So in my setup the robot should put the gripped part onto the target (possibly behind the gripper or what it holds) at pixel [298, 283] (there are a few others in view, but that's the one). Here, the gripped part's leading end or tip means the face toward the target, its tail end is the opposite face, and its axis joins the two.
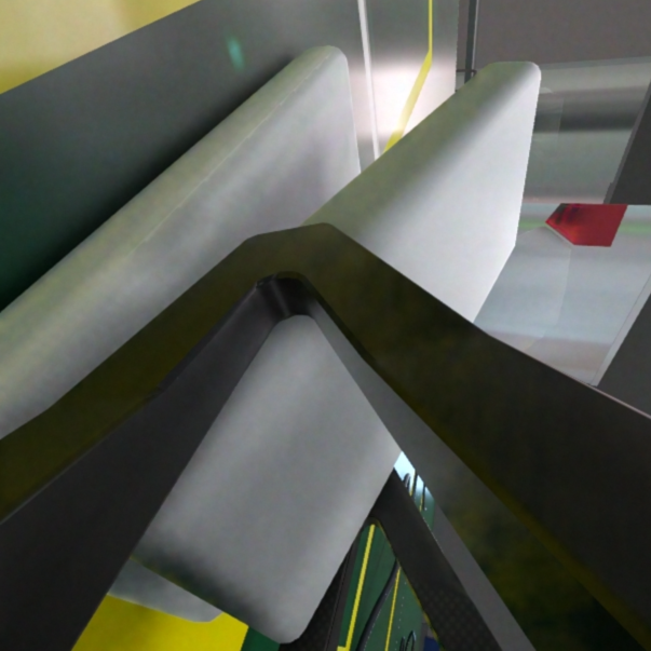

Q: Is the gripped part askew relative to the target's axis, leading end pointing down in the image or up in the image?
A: Up
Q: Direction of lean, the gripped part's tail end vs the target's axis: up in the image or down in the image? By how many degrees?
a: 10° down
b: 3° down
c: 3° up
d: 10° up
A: a
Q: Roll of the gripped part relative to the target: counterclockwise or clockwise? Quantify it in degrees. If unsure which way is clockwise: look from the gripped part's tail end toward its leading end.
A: Clockwise, 2°
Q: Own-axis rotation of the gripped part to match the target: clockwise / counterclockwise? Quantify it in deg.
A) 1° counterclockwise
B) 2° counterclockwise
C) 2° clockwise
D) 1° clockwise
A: B
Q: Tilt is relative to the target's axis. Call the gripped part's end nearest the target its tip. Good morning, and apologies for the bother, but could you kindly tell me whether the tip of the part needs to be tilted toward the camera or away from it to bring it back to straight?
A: Toward
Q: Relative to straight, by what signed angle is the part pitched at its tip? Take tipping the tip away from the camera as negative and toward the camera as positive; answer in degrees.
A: -14°
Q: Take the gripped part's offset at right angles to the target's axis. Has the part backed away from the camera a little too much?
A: Yes
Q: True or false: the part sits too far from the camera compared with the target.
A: True
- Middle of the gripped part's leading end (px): (380, 281)
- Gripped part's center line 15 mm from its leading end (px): (430, 295)
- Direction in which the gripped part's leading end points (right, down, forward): [-0.83, -0.27, 0.49]
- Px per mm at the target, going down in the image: 3.5
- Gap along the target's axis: 23 mm
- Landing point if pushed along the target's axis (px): (303, 275)
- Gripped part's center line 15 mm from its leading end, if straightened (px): (435, 286)
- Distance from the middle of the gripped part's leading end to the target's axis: 4 mm
